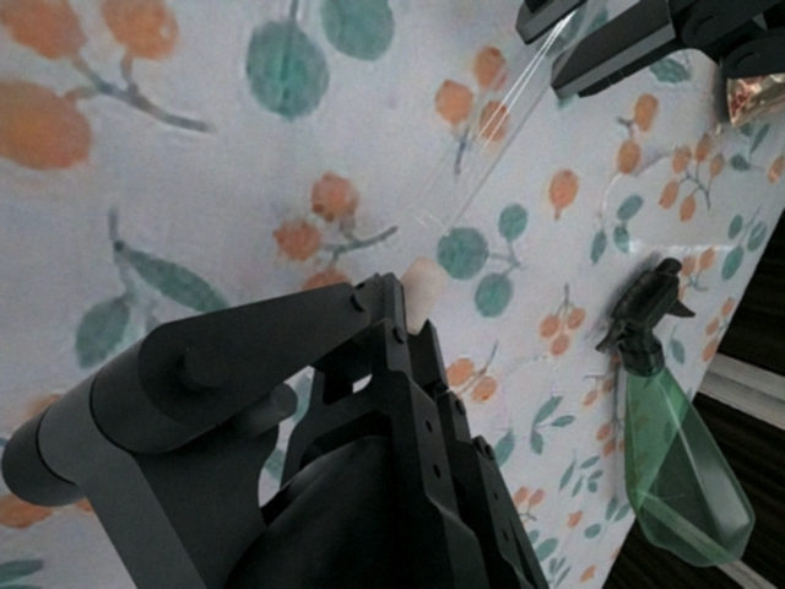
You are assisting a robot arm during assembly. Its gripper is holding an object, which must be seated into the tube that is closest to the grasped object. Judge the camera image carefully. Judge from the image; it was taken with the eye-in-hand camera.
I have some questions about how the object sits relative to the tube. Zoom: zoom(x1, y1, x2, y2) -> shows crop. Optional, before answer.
zoom(360, 150, 540, 330)
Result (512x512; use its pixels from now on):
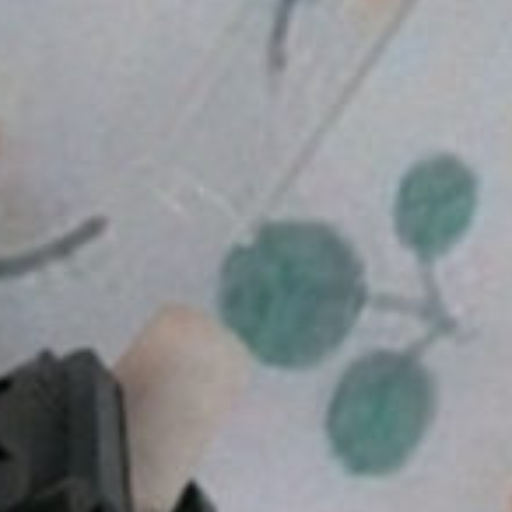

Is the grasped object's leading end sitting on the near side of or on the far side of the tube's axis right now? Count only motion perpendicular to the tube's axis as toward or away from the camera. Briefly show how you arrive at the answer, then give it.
Leading end at [206, 337], tube at [191, 205]
Gap along the axis ≈ 12.7 mm
Pushed straight in, it lands at [255, 265]
Its miss has a component of 14.1 px to the far side
Scale that way ≈ 1.48 px/mm
Offset = 14.1 / 1.48 = 9.5 mm
=> far side

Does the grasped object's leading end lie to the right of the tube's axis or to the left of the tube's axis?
right

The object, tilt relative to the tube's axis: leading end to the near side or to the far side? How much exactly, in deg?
16 degrees to the far side

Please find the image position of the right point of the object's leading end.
[251, 368]

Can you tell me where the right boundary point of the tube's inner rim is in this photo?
[244, 240]

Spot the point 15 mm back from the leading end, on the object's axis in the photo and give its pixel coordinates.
[151, 418]

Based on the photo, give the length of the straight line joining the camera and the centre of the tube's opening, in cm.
13.8 cm

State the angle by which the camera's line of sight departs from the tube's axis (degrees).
78

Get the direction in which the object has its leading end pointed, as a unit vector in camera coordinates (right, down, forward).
[0.55, -0.79, 0.27]
